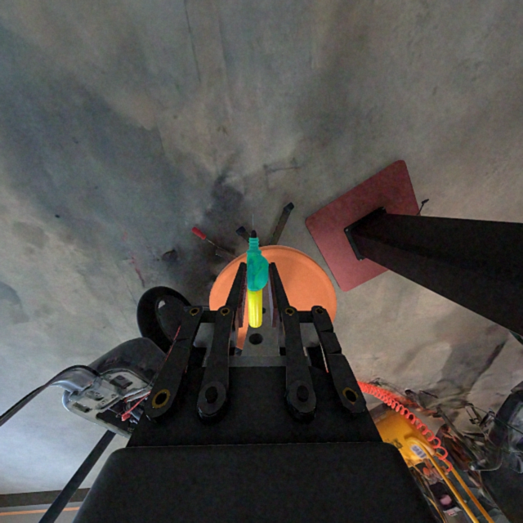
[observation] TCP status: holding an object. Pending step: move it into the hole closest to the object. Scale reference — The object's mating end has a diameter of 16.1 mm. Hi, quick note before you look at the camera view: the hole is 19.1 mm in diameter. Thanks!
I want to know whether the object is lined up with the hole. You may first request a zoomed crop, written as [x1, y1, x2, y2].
[170, 250, 280, 360]
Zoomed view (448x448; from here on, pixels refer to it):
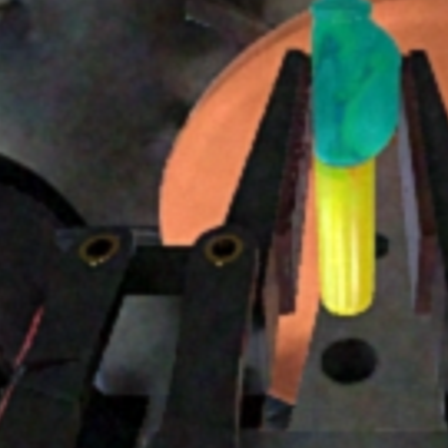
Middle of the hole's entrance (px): [349, 360]
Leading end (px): [347, 304]
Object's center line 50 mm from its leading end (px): [344, 152]
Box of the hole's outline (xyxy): [320, 338, 377, 384]
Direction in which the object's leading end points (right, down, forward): [0.01, 0.96, 0.27]
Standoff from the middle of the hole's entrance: 34.6 mm
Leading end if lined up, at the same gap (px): [345, 276]
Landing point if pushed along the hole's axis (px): [351, 391]
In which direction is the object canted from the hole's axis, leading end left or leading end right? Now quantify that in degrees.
Left, 1°
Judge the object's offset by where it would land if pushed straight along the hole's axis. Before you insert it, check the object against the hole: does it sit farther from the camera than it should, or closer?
Closer
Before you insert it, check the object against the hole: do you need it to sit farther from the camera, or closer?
Farther
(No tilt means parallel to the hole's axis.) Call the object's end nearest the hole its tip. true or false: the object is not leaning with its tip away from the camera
true
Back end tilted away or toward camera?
away
